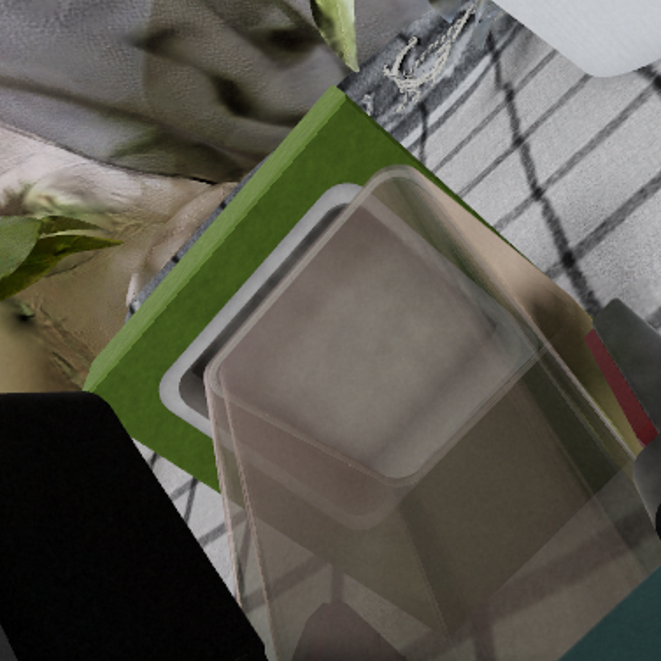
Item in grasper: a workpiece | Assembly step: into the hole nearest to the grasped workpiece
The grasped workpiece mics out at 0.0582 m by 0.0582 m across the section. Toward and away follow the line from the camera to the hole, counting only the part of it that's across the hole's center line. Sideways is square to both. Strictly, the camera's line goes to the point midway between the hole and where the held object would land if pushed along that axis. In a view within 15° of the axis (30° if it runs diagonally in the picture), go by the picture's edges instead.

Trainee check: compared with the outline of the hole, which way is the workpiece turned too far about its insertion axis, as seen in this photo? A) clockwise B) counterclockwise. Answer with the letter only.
B
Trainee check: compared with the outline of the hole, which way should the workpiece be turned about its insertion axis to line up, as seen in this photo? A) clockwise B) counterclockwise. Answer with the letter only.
A
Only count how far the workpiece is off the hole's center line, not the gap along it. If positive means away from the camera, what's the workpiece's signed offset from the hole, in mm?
-11.3 mm
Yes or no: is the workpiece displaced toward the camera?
Yes
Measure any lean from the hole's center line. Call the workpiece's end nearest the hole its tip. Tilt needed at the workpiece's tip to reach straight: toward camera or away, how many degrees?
Away, 10°
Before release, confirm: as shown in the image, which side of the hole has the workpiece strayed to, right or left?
Right
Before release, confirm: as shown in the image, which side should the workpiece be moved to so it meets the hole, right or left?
Left
